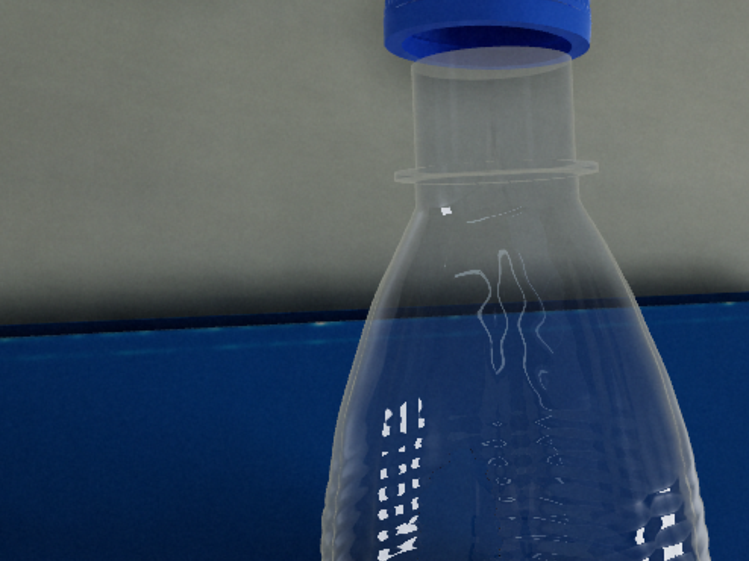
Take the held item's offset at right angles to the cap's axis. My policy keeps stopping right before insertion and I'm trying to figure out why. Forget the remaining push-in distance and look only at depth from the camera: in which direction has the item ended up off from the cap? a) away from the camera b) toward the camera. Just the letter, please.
a

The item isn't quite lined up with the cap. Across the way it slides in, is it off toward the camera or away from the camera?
away

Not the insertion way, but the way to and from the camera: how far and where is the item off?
2.6 mm too far from the camera

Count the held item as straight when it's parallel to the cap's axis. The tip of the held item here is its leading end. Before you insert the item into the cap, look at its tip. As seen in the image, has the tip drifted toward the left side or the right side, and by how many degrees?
The left side, 3.6 degrees

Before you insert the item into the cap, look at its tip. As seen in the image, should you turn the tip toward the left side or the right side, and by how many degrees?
The right side, 3.6 degrees

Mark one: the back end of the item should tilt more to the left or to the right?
left

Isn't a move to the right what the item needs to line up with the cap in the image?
No

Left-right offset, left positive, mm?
-0.7 mm

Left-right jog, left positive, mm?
0.7 mm
